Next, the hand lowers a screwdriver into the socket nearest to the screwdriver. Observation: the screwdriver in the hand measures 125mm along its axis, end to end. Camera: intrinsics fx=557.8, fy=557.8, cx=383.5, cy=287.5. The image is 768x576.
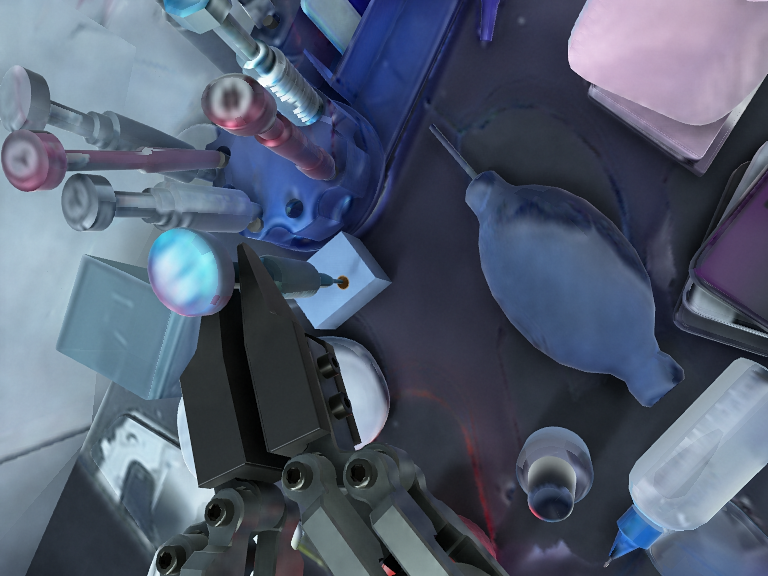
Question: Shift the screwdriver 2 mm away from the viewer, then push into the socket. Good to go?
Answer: Not yet. Swing the screwdriver's tail end 3° toward the top of the picture and 5° away from the viewer, pivoting on its leading end. Then make that move, and push it straight in.
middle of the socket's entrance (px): [342, 282]
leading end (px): [342, 281]
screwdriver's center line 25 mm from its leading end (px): [324, 280]
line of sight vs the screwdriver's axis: 17°
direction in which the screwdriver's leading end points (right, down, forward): [0.22, 0.01, 0.98]
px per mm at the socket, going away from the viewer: 2.1
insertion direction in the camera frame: [0.30, 0.08, 0.95]
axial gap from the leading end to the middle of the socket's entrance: 5 mm
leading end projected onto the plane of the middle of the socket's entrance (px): [347, 282]
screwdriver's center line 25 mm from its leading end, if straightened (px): [319, 276]
